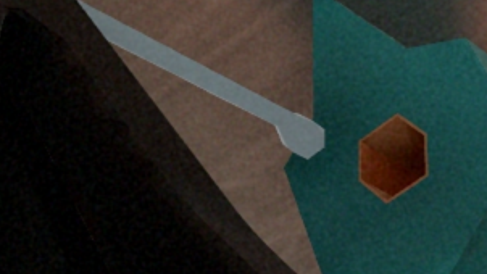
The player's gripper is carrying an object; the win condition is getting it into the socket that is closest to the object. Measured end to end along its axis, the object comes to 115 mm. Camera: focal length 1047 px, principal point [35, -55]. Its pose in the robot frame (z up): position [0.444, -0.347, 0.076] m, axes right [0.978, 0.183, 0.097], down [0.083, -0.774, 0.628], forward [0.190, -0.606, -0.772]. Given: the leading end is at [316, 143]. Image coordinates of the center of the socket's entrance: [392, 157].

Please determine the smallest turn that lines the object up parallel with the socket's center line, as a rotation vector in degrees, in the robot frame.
[-2, -4, 0]
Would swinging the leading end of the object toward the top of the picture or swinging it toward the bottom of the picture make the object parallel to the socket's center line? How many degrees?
Down, 1.8°
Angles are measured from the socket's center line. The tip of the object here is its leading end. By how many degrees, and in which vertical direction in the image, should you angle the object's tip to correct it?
1.8° down
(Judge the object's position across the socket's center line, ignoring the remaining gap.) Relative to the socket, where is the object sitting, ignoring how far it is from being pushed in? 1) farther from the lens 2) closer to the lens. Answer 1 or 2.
1
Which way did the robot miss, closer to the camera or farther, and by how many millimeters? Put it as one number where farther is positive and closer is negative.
+7.6 mm
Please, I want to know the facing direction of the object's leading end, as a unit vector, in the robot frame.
[0.87, -0.50, -0.07]
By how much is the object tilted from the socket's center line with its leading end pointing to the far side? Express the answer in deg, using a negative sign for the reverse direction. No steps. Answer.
3.8
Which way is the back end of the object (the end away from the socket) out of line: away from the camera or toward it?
Toward it
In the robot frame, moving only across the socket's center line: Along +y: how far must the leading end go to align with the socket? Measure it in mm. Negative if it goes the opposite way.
5.6
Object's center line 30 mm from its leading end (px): [141, 54]
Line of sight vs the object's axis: 40.5°
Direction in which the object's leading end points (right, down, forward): [0.75, 0.41, 0.52]
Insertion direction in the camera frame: [0.76, 0.45, 0.46]
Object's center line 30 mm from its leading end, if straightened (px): [136, 40]
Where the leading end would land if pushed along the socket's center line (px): [335, 154]
